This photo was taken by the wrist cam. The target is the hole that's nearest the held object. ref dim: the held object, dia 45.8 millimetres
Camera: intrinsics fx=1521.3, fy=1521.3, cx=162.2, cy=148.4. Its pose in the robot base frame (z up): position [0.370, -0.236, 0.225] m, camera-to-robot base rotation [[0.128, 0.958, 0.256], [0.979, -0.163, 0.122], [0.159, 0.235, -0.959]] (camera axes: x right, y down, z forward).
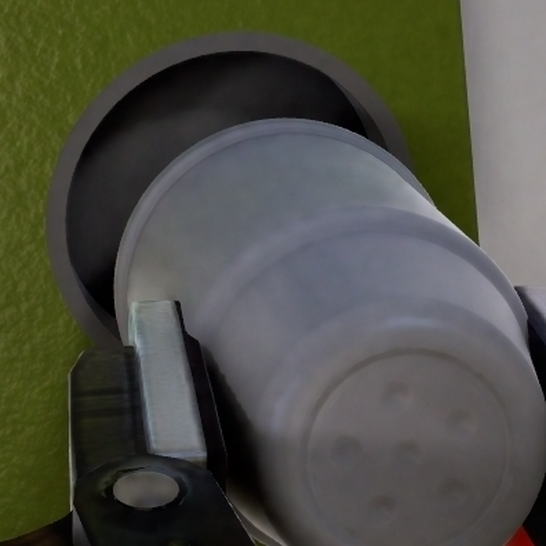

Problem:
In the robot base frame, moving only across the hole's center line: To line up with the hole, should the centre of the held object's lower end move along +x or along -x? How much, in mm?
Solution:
7.9 mm -x

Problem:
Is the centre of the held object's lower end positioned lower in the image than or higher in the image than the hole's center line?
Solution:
lower

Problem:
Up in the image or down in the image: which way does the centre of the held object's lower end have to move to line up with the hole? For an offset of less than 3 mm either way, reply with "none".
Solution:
up

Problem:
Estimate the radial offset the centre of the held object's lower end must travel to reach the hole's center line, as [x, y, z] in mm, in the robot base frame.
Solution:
[-7.9, -4.0, 0.0]

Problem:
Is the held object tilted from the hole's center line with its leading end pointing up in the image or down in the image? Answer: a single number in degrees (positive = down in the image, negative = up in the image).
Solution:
6

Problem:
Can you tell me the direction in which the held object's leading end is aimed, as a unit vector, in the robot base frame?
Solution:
[0.12, 0.06, -0.99]

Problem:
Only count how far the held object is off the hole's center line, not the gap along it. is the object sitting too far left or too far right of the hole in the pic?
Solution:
too far right
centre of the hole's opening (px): (234, 218)
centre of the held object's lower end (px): (281, 283)
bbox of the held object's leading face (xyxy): [113, 117, 444, 445]
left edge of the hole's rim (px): (65, 226)
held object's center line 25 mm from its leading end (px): (314, 329)
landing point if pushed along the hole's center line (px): (268, 266)
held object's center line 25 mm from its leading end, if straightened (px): (329, 350)
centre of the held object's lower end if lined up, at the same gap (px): (246, 233)
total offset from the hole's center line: 8.9 mm
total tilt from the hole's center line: 8°
